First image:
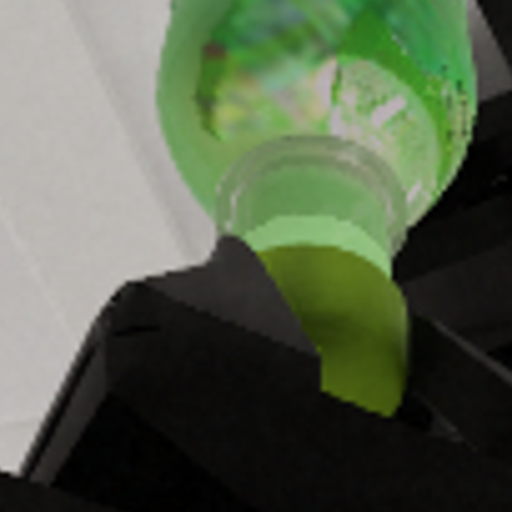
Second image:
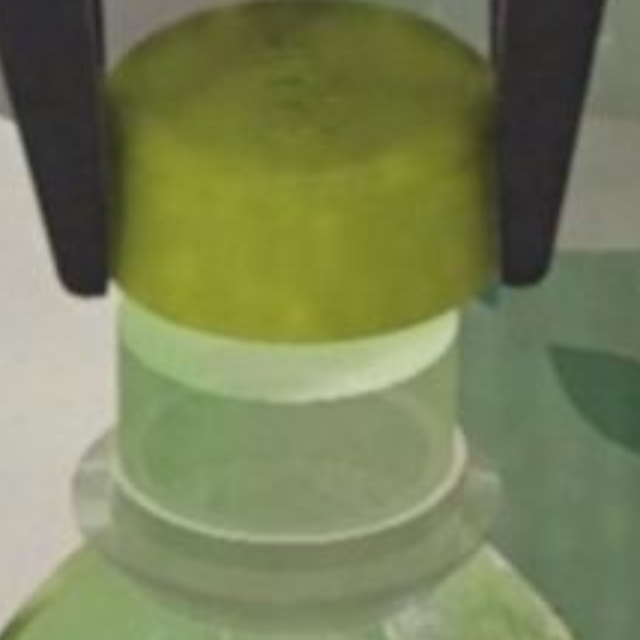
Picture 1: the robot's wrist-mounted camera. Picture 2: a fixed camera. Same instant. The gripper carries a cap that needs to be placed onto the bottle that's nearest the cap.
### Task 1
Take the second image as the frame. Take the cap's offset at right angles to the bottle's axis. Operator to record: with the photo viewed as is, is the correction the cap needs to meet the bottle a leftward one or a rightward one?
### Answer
Leftward
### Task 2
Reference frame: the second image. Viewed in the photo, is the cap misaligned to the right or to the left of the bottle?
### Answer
Right
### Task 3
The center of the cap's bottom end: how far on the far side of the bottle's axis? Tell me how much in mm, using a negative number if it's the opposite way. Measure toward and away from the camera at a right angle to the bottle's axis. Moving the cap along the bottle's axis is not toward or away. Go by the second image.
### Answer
-2
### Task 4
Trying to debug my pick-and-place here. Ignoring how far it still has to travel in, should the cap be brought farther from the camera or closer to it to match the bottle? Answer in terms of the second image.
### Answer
Farther
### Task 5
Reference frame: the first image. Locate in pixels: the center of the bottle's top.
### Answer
[308, 278]
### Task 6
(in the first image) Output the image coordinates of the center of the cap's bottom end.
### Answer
[308, 319]
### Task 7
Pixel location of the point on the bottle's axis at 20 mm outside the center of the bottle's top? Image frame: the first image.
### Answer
[303, 370]
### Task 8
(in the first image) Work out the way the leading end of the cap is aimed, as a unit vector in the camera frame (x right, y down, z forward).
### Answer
[0.03, -0.59, 0.81]
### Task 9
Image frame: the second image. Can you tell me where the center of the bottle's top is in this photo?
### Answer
[286, 314]
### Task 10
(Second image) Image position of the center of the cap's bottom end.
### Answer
[301, 243]
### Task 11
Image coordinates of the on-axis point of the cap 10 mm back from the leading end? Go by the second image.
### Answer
[300, 126]
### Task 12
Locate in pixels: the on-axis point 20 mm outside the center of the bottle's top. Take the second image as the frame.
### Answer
[286, 81]
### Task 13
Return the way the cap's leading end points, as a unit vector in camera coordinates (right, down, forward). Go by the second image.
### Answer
[0.03, 0.87, 0.49]
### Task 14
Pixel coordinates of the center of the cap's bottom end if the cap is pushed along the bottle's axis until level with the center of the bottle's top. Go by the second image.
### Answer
[302, 326]
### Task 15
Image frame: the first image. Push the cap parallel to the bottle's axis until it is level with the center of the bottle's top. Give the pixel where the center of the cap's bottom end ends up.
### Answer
[310, 288]
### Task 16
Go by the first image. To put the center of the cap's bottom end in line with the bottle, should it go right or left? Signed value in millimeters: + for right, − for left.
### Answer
0
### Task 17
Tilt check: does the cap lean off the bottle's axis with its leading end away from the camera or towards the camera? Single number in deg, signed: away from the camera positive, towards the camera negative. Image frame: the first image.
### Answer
0
